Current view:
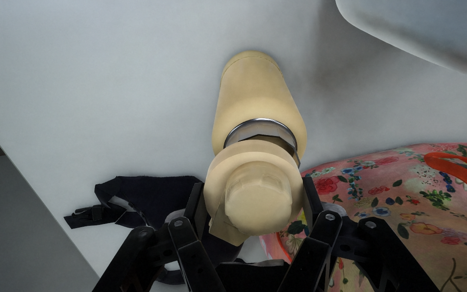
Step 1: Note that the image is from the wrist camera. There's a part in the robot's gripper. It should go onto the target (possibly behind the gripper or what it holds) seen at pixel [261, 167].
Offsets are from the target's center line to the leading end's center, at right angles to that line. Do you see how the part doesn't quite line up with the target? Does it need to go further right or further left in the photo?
It needs to go further right.

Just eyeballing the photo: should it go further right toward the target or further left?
It should go further right.

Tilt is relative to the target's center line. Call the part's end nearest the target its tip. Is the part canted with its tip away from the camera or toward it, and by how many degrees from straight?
Tip away from the camera, 6°

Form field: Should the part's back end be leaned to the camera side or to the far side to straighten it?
The back end should be leaned 6° to the far side.

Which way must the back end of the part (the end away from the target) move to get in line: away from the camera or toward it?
Away from the camera

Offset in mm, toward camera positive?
4 mm
